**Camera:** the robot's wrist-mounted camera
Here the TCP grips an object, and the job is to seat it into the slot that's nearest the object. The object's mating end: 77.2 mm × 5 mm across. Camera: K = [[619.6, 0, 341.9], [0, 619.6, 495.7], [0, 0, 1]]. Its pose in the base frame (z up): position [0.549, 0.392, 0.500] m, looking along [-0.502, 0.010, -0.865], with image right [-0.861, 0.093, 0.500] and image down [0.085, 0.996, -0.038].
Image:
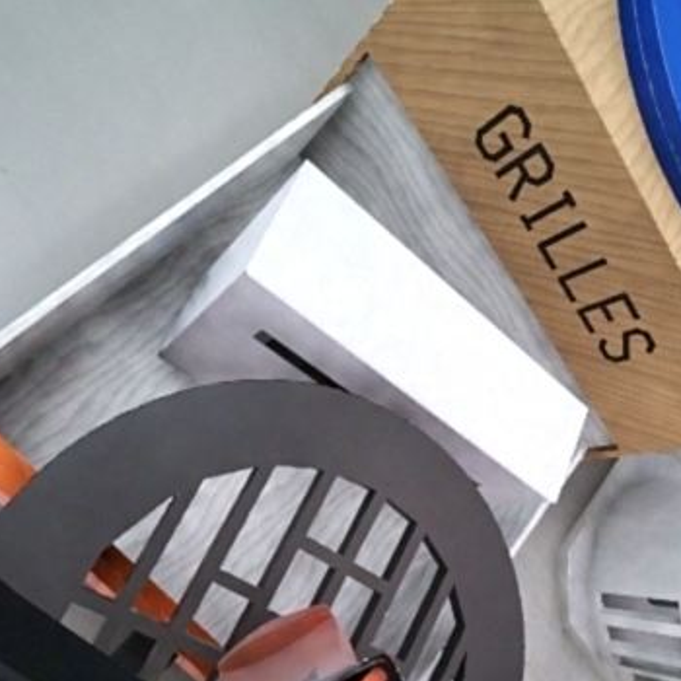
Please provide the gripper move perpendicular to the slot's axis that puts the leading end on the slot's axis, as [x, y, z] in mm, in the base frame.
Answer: [0.0, 0.0, -22.0]
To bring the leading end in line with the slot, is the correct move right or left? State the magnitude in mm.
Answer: left, 10.2 mm
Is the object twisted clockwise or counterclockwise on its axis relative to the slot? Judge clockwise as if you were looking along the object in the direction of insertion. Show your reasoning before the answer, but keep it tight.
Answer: Across its leading end, its midline runs from [368, 396] to [452, 455]
Matched to the slot, that would run from [370, 396] to [450, 455]
So it's rolled about 3° counterclockwise
Answer: counterclockwise
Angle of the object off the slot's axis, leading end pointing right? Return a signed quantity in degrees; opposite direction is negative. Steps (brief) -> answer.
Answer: Leading end at [411, 426]
30 mm back along its center line: [361, 525]
If it were straight, that would be at [368, 526]
The difference has a component of 7.2 px left
At about 3.9 px/mm, that's 7.2 / 3.9 = 1.8 mm
Its back end leans asin(1.8 / 30) = 3° that way, so its leading end points right
Answer: +3
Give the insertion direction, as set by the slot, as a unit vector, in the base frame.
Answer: [-0.55, -0.84, 0.00]
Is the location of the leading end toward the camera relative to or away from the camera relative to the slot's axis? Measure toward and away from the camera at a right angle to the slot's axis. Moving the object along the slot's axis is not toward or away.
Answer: toward
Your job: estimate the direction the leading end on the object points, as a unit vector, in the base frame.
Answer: [-0.55, -0.83, 0.12]
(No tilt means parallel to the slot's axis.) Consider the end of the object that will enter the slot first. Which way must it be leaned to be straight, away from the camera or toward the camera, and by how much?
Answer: Away from the camera, 6°
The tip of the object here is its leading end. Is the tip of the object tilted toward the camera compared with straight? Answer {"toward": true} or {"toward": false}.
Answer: {"toward": true}
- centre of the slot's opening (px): [376, 417]
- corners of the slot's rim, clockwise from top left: [263, 344], [273, 337], [473, 480], [459, 481]
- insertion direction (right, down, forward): [0.39, -0.88, 0.27]
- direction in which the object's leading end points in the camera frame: [0.46, -0.87, 0.17]
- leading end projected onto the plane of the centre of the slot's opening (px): [421, 405]
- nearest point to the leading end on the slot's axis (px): [367, 436]
